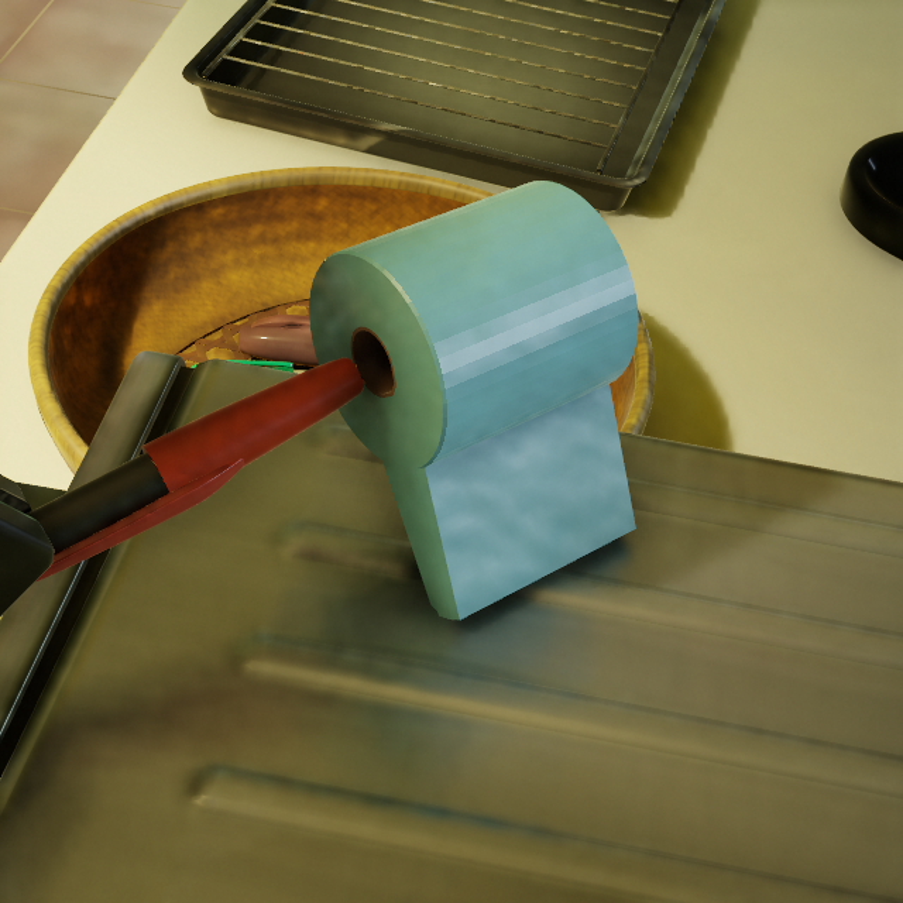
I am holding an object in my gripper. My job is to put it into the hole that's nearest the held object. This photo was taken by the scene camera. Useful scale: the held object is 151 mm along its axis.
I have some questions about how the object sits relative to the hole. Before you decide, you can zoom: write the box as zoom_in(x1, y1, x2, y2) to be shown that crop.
zoom_in(180, 210, 470, 500)
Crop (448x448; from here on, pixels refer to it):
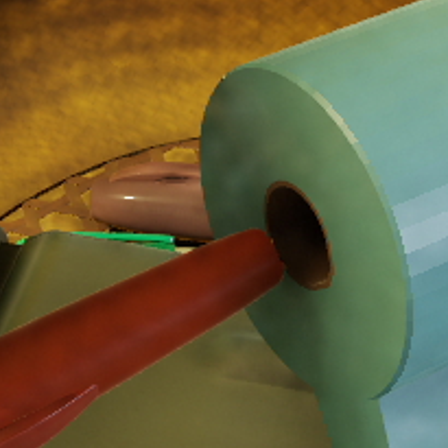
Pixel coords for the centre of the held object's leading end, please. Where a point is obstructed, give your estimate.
[270, 253]
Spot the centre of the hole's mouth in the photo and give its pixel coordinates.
[298, 237]
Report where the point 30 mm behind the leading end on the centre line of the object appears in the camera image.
[24, 380]
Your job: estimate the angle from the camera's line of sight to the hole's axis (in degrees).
61.2 degrees
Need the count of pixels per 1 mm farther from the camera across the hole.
4.5
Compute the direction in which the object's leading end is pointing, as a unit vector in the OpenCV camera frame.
[0.85, -0.46, 0.26]
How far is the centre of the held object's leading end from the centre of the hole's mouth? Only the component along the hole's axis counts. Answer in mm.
2.3 mm
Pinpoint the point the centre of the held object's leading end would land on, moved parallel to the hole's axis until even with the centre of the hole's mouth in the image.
[287, 245]
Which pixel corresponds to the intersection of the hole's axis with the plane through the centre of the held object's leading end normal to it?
[280, 244]
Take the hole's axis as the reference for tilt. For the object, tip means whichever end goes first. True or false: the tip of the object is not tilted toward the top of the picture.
False
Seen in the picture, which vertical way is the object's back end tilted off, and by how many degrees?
Down, 5.1°
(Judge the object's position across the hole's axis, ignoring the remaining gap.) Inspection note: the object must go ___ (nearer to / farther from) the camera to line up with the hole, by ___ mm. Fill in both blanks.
Nearer to, 3.0 mm
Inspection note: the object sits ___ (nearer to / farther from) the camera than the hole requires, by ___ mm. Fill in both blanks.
Farther from, 3.0 mm
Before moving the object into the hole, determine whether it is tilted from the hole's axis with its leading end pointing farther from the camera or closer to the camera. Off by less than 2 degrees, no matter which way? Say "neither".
closer
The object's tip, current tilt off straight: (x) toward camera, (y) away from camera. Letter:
x
